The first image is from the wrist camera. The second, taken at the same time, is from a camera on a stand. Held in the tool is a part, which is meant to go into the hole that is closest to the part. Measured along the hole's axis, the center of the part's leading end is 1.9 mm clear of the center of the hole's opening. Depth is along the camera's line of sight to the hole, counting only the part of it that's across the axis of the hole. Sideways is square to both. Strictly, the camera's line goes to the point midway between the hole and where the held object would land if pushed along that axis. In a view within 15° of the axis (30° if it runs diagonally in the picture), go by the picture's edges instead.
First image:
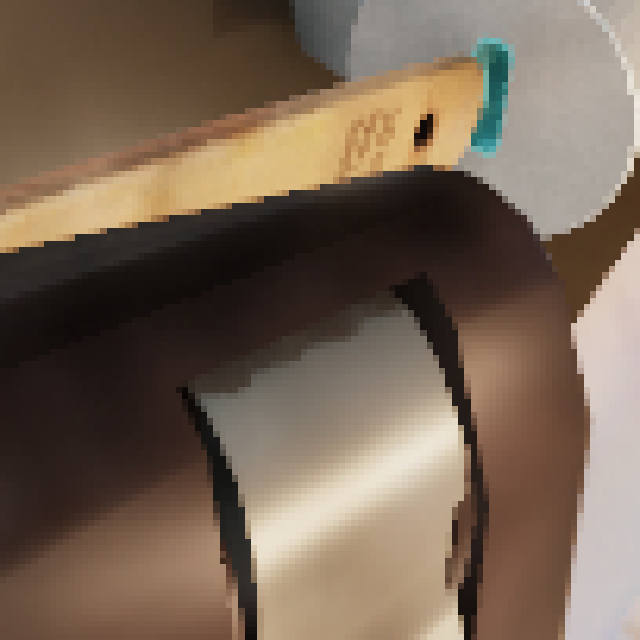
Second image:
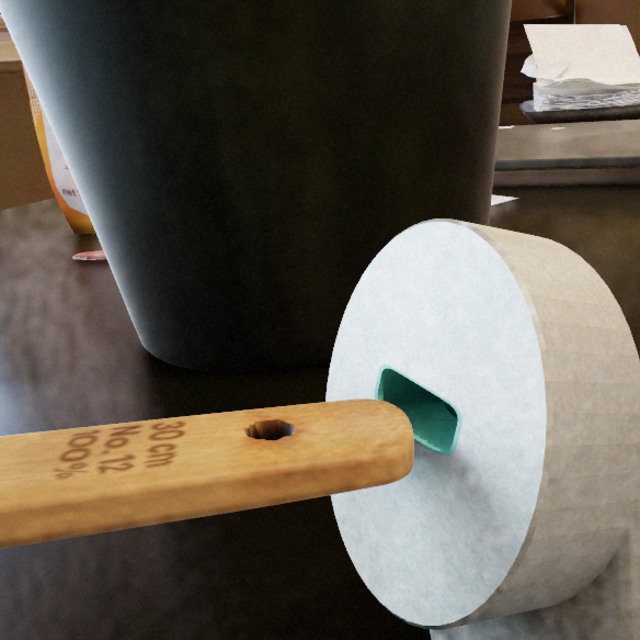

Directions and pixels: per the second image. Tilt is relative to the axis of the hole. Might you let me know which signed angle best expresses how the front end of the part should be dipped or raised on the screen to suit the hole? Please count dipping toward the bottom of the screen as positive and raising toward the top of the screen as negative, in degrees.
+6°

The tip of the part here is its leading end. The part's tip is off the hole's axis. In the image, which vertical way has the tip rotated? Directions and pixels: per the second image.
Up

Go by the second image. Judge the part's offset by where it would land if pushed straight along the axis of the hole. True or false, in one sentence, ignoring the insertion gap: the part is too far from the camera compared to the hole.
False, it is not too far from the camera.

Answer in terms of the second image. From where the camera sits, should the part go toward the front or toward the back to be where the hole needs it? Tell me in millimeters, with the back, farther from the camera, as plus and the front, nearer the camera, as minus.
+0.9 mm

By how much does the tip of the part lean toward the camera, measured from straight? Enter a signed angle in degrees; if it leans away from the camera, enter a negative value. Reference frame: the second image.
18°

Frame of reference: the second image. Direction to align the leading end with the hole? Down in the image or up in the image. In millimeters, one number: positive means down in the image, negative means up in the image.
-3.8

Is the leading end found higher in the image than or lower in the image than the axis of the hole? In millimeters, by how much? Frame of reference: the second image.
3.8 mm lower

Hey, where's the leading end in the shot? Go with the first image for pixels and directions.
(465, 105)

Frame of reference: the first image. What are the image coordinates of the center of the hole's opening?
(485, 96)

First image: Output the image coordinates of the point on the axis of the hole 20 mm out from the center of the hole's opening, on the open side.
(447, 151)

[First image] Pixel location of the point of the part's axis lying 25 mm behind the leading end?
(395, 131)

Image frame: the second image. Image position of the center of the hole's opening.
(413, 409)

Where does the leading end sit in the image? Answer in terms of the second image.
(406, 435)

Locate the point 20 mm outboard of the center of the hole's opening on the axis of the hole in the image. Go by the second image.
(295, 409)

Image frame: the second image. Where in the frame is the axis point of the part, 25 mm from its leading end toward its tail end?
(235, 455)

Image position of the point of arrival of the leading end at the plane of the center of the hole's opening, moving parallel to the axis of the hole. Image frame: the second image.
(416, 435)

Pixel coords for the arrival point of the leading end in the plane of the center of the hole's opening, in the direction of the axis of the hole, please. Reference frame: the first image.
(468, 100)

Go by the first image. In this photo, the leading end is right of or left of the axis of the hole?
left
